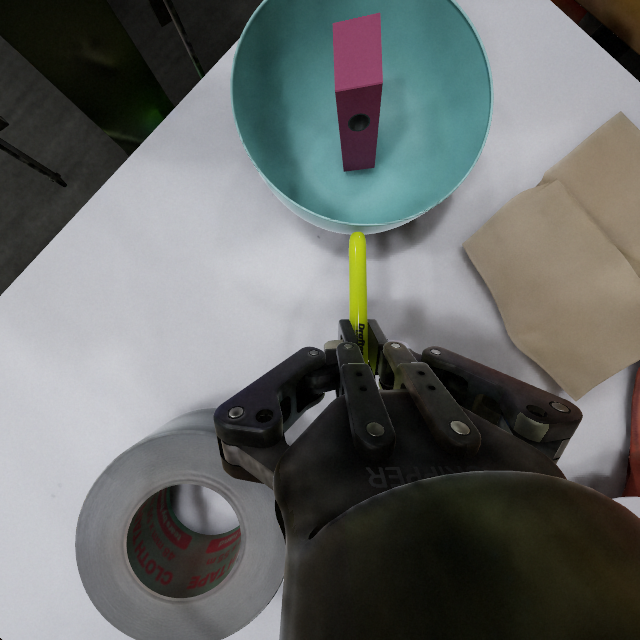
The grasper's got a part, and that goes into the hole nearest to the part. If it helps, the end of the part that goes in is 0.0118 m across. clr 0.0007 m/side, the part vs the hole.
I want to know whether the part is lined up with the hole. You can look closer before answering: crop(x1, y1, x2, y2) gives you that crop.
crop(170, 70, 470, 370)
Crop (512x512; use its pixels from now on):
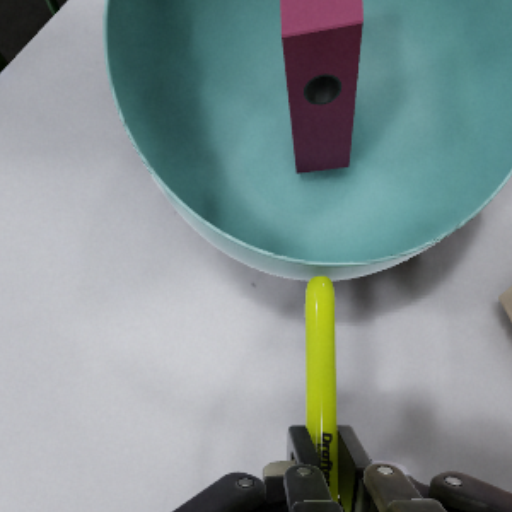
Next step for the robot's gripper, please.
Tilt the part's rear end 2° to the far side, pivoting on its leading end. Move the part 3.7 mm right. Then guide it straight in.
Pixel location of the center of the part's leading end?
(319, 279)
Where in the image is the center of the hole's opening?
(322, 90)
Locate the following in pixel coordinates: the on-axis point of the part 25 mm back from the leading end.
(320, 341)
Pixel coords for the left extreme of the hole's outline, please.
(306, 93)
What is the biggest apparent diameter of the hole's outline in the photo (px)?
34
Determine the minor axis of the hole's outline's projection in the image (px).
25
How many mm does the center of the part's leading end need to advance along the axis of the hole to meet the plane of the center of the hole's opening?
75.8 mm
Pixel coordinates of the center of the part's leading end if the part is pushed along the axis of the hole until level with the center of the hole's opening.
(313, 91)
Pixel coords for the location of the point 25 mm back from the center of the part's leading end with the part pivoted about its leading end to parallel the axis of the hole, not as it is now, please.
(321, 341)
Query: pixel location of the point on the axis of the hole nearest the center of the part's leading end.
(329, 278)
